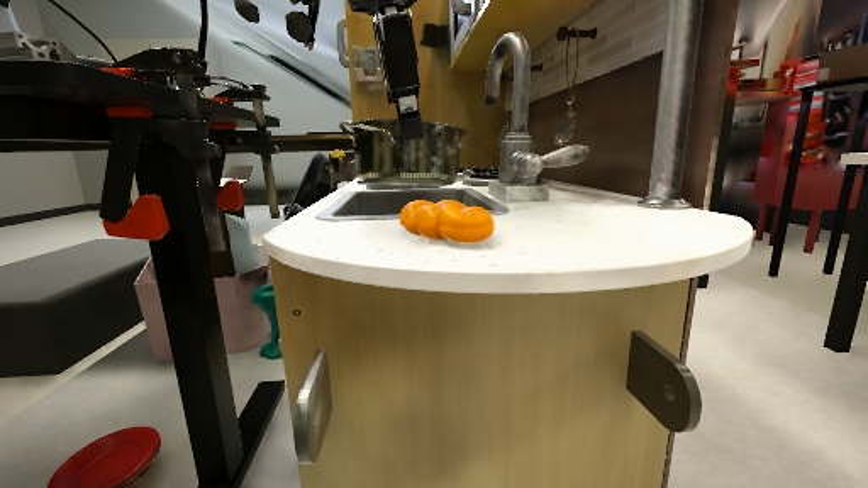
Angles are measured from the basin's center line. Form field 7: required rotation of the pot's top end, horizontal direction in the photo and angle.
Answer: Left, 4°

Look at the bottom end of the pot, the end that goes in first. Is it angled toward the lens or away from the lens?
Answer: toward

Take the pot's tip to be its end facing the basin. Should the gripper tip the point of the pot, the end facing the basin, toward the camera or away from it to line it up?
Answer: Away from it

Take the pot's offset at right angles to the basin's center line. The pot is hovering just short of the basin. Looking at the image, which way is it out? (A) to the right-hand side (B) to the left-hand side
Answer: B

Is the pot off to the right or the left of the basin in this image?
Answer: The left
